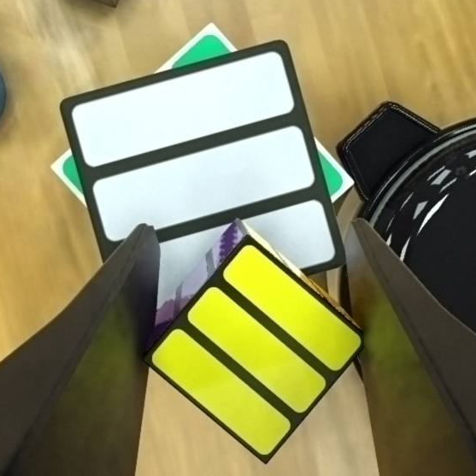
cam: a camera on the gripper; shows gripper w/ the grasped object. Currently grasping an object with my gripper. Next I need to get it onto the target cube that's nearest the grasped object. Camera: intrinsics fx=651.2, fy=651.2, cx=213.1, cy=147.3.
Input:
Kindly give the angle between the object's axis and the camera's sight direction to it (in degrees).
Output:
14°
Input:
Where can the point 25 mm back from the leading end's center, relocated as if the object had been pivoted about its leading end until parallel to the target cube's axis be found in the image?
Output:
[254, 344]
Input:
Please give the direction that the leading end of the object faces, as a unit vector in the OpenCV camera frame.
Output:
[-0.03, 0.00, 1.00]
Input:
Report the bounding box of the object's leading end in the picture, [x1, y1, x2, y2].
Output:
[151, 216, 337, 402]
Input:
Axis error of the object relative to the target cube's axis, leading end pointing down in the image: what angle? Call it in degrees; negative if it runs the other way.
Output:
0
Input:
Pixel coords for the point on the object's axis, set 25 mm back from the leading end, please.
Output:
[254, 343]
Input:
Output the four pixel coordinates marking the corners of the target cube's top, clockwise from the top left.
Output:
[56, 100], [286, 37], [349, 265], [121, 330]
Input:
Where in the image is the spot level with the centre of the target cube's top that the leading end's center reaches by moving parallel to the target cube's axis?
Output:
[241, 299]
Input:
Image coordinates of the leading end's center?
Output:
[244, 309]
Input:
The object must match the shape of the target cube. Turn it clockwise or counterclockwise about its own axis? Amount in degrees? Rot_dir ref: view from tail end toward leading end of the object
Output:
Clockwise, 34°
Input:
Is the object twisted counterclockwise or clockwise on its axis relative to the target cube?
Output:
Counterclockwise
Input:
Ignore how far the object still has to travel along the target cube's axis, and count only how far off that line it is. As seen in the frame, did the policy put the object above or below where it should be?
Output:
Below
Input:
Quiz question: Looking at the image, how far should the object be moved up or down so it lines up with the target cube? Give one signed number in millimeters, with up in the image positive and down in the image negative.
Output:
+26.9 mm
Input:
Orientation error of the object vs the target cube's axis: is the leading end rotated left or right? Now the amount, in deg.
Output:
0°
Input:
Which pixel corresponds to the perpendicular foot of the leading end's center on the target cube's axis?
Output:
[204, 185]
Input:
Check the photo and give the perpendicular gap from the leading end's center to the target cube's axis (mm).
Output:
28.2 mm
